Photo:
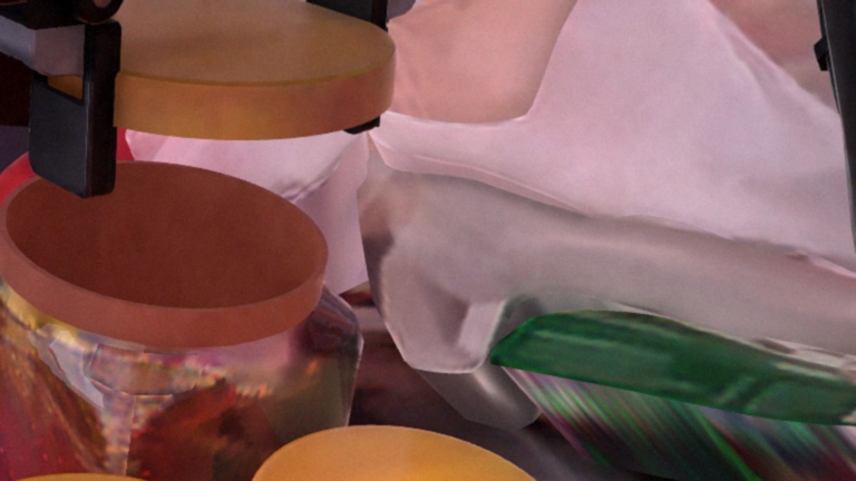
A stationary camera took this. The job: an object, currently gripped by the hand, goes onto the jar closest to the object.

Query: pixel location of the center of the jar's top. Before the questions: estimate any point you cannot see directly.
(166, 230)
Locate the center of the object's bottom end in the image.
(216, 82)
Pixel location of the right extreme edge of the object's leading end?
(393, 92)
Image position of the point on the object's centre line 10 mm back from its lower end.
(217, 38)
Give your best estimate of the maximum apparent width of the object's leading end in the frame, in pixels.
360 px
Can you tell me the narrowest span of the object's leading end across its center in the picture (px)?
104 px
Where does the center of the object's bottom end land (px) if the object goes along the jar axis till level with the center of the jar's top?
(196, 222)
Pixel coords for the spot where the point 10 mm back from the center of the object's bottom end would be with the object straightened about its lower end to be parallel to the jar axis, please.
(222, 40)
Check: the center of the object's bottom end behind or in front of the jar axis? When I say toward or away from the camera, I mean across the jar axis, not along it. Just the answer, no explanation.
Behind
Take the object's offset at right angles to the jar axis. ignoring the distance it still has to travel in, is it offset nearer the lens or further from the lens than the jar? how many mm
further from the lens, 6 mm
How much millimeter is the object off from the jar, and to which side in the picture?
6 mm to the right
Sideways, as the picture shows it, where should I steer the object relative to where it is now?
Further left
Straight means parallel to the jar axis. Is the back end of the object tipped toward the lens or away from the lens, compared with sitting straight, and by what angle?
Away from the lens, 5°
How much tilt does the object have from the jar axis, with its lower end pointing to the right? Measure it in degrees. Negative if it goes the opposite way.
5
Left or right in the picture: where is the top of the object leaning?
Left
